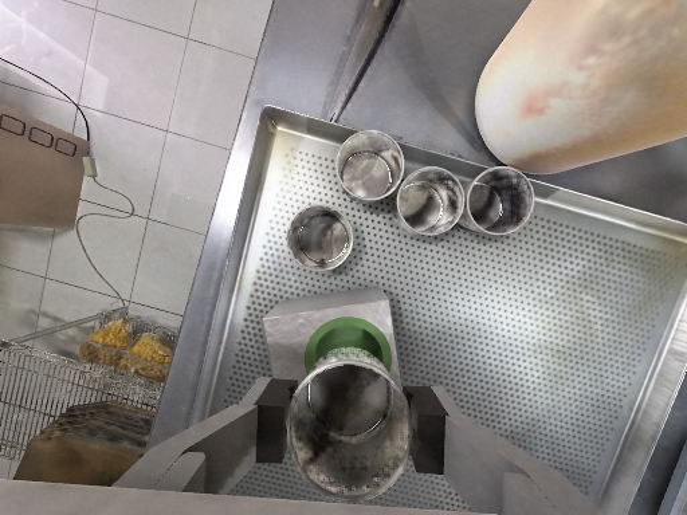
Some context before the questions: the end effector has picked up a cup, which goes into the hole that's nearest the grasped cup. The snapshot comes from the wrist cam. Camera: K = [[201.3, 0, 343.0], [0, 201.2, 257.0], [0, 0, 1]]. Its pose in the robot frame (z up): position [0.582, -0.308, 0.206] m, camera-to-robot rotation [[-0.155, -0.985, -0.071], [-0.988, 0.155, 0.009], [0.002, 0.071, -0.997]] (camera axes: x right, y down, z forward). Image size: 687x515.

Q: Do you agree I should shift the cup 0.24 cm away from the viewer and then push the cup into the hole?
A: Not yet. Swing the cup's back end 12 degrees away from the viewer, pivoting on its leading end. Then make that move, and guide it straight in.
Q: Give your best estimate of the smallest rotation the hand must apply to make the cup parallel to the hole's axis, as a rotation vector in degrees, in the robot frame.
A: [-1, -12, 0]
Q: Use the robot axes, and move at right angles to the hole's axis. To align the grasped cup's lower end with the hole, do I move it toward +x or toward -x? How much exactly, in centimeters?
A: -x, 0.24 cm
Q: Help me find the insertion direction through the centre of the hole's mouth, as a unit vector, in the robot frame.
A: [0.00, 0.00, -1.00]
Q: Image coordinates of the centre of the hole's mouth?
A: [348, 359]
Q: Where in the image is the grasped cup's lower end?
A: [348, 391]
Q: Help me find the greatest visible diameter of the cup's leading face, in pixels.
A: 93 px
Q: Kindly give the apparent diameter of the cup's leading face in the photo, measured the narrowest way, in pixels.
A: 86 px
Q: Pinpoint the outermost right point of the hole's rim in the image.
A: [383, 358]
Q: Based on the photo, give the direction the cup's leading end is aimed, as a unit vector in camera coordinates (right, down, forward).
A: [0.02, 0.14, 0.99]
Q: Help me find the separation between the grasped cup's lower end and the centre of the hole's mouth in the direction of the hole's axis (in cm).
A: 2.87 cm
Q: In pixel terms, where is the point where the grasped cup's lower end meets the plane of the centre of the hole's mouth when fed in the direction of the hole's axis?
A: [347, 355]
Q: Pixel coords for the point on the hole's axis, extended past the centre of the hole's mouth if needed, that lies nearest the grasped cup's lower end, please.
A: [349, 396]
